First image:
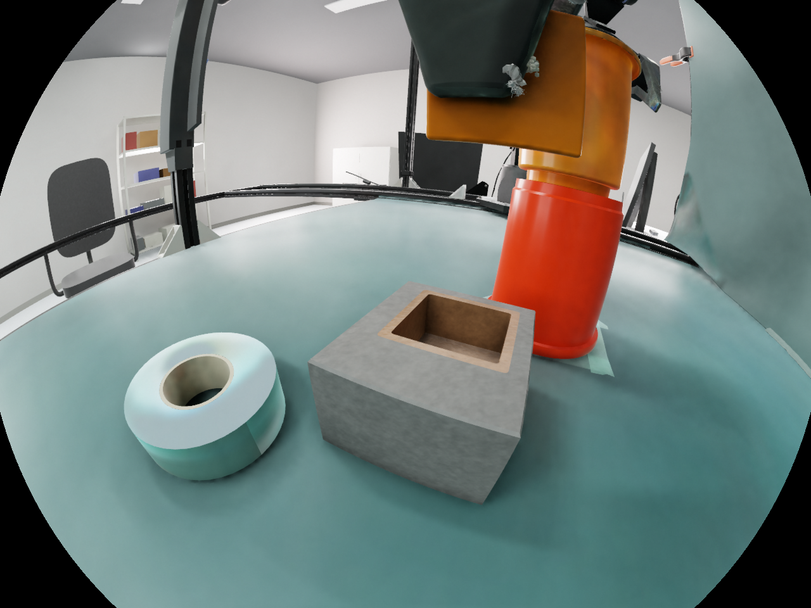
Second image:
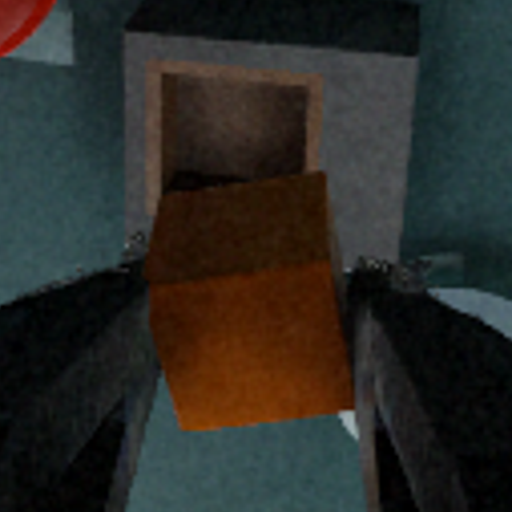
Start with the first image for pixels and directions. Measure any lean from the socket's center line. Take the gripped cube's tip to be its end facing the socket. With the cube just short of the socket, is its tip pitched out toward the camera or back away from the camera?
Back away from the camera
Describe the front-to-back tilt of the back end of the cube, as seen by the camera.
Leaning toward the camera
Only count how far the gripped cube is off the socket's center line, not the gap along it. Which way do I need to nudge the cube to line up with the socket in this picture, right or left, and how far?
Left, 4.0 mm
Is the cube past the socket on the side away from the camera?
No
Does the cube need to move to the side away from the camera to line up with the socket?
Yes
